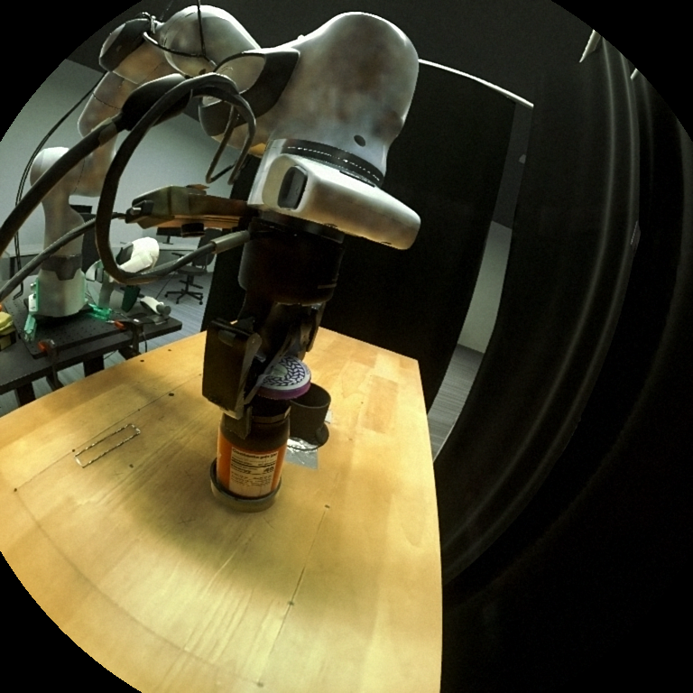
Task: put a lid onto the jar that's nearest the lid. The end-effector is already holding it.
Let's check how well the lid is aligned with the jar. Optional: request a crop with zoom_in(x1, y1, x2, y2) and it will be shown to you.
zoom_in(200, 340, 350, 490)
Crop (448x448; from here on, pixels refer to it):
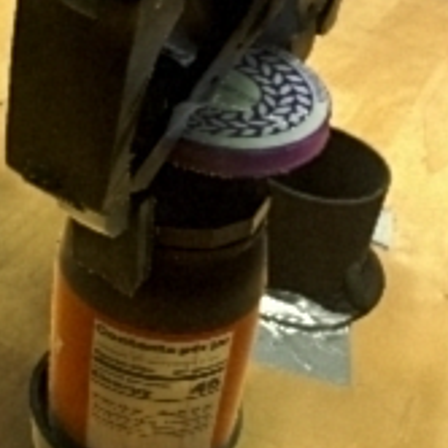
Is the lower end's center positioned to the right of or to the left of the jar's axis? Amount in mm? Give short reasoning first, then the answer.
Lower end at [217, 104], jar at [177, 171]
Gap along the axis ≈ 28.6 mm
Pushed straight on, it lands at [201, 186]
Its miss has a component of 26.8 px right
Scale that way ≈ 3.22 px/mm
Offset = 26.8 / 3.22 = 8.3 mm
So: 8.3 mm right
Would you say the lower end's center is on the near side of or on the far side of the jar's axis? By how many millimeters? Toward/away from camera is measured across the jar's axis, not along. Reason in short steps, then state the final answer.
Lower end at [217, 104], jar at [177, 171]
Gap along the axis ≈ 28.6 mm
Pushed straight on, it lands at [201, 186]
Its miss has a component of 9.3 px to the near side
Scale that way ≈ 1.73 px/mm
Offset = 9.3 / 1.73 = 5.4 mm
So: 5.4 mm to the near side
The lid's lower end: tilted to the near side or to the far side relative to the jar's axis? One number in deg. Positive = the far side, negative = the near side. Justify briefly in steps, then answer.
If it were straight, the lid would be seen about 63° from end-on
It's seen about 57° from end-on
Its rear end leans 63 - 57 = 6° to the near side, so its lower end points to the far side
So: 6
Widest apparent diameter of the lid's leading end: 229 px
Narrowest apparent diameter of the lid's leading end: 126 px
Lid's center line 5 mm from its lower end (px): [220, 90]
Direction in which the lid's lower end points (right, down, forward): [-0.30, 0.87, 0.39]
